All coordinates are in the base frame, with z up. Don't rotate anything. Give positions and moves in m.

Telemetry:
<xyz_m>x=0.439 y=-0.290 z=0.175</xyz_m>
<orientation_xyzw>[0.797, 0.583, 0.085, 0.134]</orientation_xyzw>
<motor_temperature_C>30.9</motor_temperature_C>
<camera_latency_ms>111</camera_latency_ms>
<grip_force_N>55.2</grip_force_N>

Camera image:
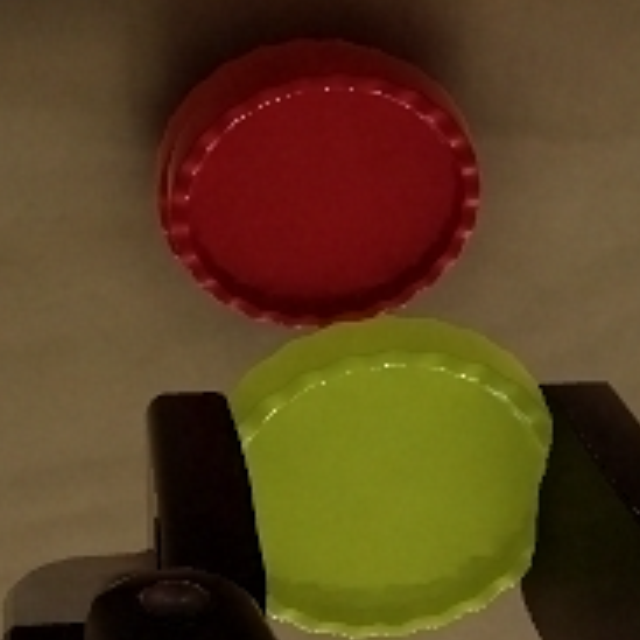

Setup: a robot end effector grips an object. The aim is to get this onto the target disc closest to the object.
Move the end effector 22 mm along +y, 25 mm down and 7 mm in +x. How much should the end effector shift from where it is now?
x=0.007 y=0.022 z=-0.025
